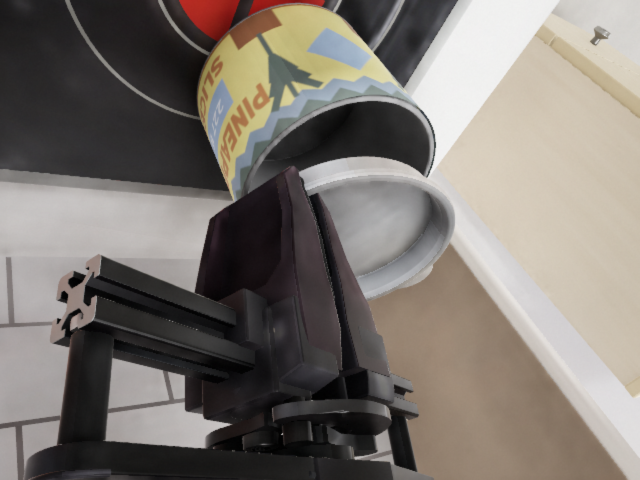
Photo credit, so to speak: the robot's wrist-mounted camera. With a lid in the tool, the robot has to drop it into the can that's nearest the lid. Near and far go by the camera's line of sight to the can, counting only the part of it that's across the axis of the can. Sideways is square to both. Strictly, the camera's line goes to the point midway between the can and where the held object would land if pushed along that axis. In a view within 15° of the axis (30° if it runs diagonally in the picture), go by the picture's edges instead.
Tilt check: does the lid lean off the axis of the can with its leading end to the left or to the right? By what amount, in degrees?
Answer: 10° right
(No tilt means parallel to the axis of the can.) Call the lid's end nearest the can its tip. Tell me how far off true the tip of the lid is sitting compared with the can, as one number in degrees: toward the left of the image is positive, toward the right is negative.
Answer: -10°
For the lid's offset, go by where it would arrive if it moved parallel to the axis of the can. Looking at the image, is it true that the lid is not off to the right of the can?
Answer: Yes
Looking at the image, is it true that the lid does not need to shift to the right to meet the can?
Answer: No
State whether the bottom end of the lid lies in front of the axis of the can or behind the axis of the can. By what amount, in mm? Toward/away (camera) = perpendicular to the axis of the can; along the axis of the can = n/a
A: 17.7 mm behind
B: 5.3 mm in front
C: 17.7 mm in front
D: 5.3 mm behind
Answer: D
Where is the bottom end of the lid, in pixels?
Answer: (339, 227)
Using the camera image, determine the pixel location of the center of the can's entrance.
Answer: (342, 186)
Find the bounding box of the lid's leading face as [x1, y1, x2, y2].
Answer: [242, 156, 433, 281]
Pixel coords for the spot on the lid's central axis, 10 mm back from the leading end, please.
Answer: (347, 254)
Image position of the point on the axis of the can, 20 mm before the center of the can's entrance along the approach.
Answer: (370, 234)
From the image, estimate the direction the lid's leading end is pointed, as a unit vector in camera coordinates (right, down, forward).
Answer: [-0.21, -0.79, 0.58]
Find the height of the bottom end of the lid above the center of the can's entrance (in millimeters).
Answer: 8.8
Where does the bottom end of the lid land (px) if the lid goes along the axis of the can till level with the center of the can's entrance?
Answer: (328, 207)
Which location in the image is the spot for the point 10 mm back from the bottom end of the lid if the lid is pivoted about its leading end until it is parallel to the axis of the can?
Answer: (353, 252)
